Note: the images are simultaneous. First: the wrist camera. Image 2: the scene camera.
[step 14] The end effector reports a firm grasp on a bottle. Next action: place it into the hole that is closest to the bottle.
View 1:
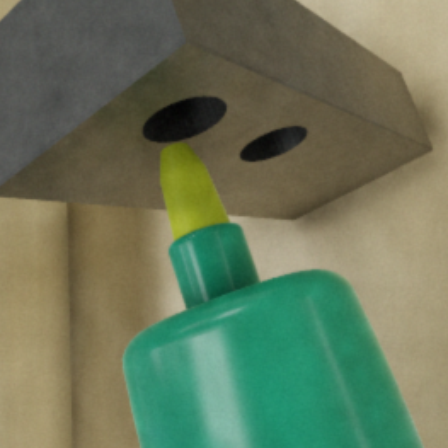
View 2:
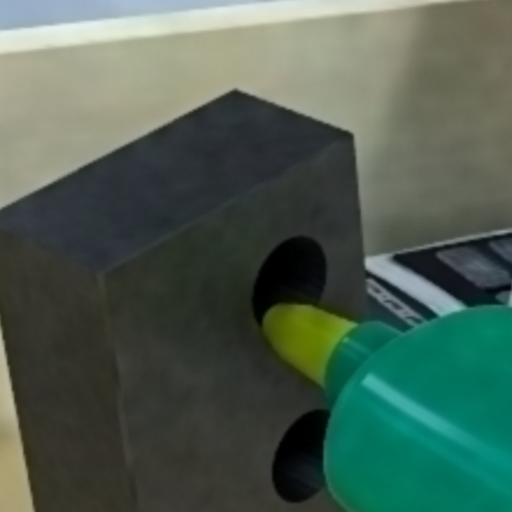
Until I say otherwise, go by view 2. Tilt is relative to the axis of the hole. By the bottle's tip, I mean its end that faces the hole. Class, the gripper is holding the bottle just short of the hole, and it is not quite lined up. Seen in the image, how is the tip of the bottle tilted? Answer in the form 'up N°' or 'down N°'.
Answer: up 3°

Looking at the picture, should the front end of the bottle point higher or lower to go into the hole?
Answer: lower

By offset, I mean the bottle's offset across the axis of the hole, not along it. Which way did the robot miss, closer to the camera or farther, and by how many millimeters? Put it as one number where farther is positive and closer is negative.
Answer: -2.5 mm

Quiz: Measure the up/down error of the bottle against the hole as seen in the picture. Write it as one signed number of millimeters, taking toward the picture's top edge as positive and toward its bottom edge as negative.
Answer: -5.4 mm

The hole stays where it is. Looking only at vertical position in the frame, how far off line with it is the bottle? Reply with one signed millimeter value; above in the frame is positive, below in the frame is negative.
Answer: -5.4 mm
